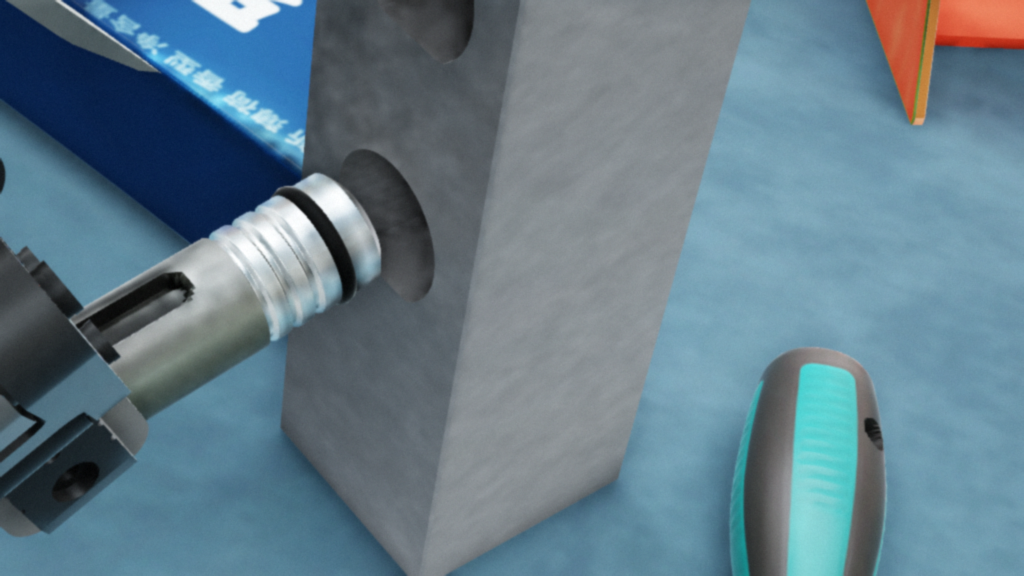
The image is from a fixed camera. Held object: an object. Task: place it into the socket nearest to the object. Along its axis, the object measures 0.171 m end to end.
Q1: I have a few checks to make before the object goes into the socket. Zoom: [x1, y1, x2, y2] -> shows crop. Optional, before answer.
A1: [0, 0, 540, 540]
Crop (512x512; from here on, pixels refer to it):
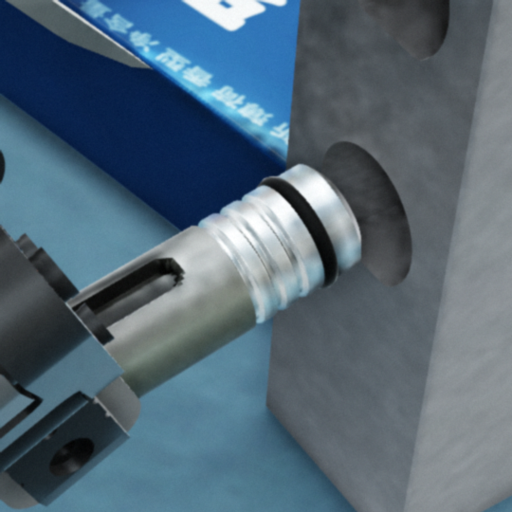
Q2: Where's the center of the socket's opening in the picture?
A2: [365, 214]
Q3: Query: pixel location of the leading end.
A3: [334, 210]
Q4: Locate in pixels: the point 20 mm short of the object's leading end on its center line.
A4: [223, 277]
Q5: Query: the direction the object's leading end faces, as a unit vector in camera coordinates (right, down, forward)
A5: [0.78, -0.50, 0.38]
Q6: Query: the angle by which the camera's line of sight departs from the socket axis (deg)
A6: 61.6
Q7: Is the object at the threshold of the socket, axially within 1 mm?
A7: No
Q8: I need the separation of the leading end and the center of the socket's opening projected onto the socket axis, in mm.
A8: 6
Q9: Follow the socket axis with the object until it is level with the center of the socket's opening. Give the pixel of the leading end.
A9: [368, 196]
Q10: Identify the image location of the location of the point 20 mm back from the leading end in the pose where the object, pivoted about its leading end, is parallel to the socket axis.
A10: [221, 259]
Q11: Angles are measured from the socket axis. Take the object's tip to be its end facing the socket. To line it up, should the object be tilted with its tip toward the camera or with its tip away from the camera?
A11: Tilt it 7.9° with its tip away from the camera.
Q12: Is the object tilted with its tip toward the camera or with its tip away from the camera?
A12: It's tilted 7.9° with its tip toward the camera.
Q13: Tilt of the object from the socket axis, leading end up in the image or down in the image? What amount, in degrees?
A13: 7.2° up
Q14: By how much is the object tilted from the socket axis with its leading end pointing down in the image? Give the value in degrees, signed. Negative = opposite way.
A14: -7.2
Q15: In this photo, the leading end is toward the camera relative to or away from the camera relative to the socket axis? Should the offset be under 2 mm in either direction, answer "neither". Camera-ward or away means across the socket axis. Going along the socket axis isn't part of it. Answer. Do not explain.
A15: Toward
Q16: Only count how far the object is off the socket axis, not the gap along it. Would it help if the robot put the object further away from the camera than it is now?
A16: Yes
